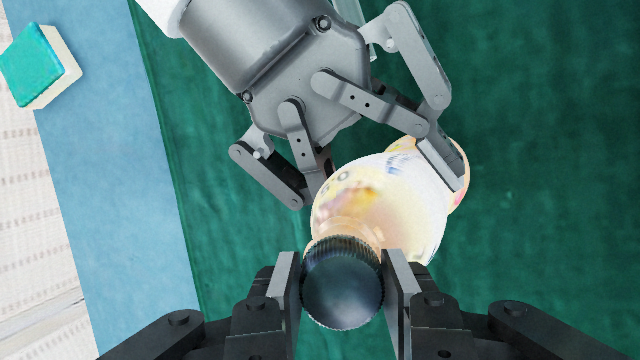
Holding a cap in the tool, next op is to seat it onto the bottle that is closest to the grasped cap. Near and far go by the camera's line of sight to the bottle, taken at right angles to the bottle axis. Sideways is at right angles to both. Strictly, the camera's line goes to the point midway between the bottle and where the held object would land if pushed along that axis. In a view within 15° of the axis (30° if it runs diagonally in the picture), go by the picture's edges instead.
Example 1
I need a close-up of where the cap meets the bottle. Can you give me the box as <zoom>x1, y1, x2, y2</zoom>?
<zoom>260, 170, 430, 340</zoom>
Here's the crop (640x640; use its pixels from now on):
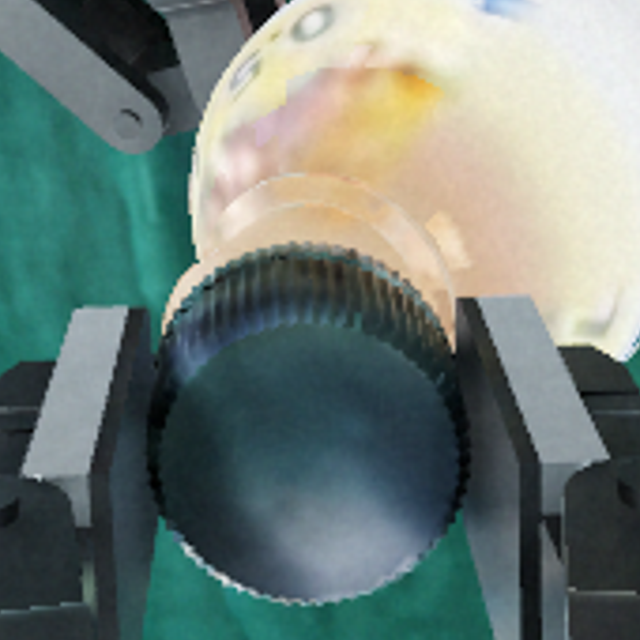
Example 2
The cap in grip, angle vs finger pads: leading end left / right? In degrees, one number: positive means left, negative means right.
0
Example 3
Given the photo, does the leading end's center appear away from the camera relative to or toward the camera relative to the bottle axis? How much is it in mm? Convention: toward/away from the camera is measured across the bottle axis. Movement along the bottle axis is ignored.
toward, 6.6 mm
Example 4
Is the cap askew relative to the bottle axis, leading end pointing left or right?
left
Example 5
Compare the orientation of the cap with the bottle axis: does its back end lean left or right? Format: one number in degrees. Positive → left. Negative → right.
-17
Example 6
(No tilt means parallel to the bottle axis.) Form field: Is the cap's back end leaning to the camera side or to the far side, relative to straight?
The back end leans 17° to the camera side.
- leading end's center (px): x=304, y=385
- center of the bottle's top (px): x=267, y=359
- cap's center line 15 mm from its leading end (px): x=308, y=454
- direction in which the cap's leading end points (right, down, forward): [0.02, -0.20, 0.98]
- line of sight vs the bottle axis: 33 deg
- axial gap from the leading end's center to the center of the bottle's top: 8.8 mm
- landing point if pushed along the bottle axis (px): x=335, y=351
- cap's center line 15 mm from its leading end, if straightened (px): x=241, y=452
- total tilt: 23 deg
